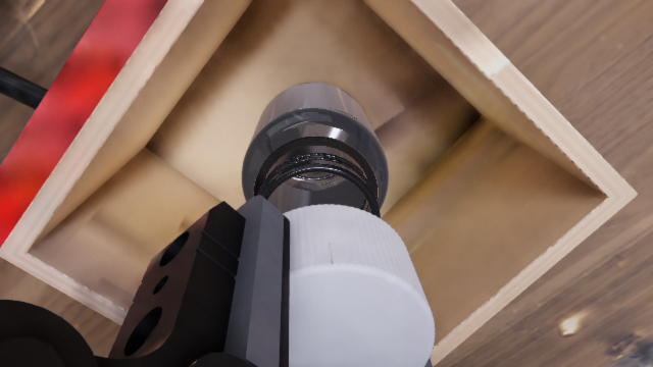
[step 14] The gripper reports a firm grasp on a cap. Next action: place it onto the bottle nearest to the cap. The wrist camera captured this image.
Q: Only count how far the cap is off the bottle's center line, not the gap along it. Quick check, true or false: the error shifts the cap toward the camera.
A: False

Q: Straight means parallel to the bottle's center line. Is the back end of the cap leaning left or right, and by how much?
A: Right, 2.6°

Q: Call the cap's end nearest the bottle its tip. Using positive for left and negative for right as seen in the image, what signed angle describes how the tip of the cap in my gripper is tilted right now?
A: 2.6°

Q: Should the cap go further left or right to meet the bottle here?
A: left

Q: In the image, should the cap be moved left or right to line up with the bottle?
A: Left

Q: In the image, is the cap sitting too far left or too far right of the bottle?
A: Right

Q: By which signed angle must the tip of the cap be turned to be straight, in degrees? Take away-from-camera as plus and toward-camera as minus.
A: +6.0°

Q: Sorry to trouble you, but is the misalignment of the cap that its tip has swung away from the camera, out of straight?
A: No
